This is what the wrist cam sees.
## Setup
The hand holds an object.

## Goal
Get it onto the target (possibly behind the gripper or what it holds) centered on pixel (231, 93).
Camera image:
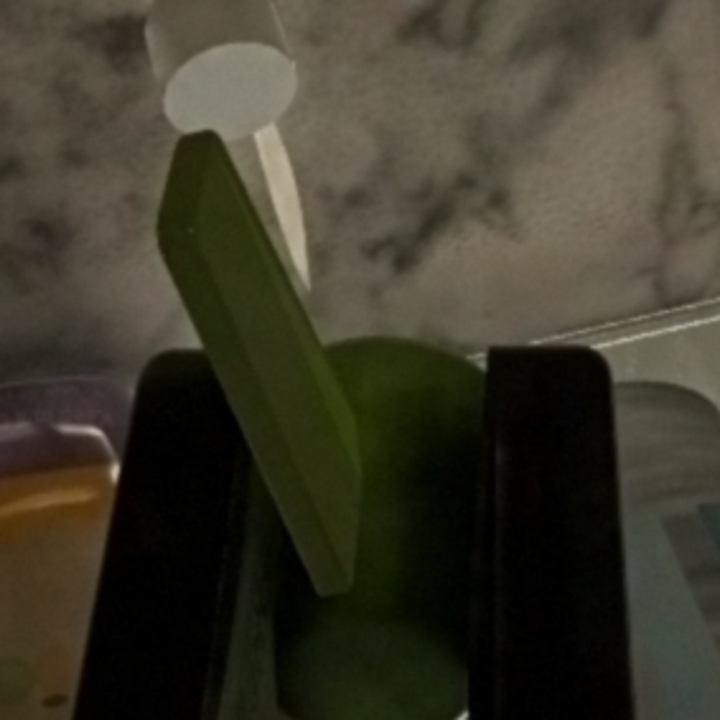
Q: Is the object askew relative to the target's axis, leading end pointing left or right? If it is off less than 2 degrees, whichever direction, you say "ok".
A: right

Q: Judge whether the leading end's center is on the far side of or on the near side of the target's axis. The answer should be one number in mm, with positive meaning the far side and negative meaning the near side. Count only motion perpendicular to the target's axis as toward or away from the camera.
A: +5.2

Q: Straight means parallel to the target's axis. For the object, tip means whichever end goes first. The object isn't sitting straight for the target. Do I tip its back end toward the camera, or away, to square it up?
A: Away

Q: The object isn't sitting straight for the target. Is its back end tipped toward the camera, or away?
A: Toward

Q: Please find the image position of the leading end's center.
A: (386, 418)

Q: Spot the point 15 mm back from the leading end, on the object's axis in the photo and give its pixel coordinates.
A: (372, 606)

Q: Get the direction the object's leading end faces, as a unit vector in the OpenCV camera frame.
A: [0.03, -0.55, 0.84]

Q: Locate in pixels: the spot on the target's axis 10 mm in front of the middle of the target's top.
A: (261, 194)

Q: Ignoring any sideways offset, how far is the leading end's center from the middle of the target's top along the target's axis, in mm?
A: 26.9 mm

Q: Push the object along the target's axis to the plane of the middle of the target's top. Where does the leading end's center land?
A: (292, 125)

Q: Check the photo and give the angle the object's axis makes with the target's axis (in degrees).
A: 21
